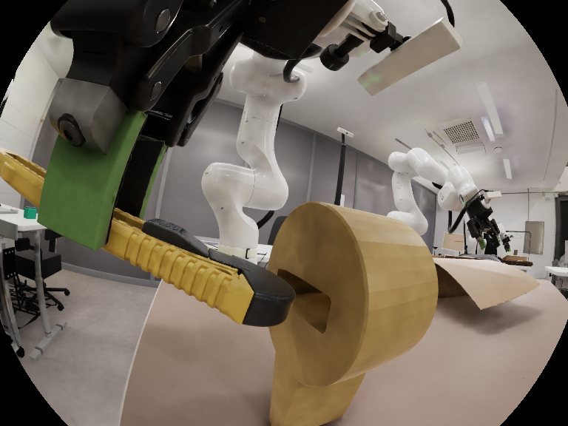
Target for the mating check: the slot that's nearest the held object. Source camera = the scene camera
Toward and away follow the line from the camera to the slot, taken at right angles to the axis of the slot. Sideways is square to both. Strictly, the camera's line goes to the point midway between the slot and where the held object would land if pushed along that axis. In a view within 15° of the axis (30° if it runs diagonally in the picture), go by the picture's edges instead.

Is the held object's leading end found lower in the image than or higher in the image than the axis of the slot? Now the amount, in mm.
0.1 mm lower
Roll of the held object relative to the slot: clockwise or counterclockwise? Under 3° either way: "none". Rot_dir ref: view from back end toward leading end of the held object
clockwise
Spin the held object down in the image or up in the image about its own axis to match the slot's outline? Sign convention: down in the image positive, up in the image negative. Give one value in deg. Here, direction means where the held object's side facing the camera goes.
-4.1
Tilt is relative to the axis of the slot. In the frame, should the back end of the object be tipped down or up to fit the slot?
down
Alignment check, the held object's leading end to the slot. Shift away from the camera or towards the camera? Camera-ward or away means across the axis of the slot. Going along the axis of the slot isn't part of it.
away
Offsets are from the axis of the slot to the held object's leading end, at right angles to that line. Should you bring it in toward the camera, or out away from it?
Out away from it
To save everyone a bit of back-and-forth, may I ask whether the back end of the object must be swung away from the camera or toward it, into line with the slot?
Away
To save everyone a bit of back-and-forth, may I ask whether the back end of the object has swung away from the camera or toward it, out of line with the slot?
Toward
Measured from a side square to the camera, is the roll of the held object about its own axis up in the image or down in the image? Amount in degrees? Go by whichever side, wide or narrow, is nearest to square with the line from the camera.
17.1° down
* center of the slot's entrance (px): x=296, y=295
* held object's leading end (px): x=285, y=295
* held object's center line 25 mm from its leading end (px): x=217, y=276
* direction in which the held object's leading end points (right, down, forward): [0.85, 0.38, 0.36]
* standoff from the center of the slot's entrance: 6.6 mm
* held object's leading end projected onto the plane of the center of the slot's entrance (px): x=302, y=295
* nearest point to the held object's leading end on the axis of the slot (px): x=281, y=295
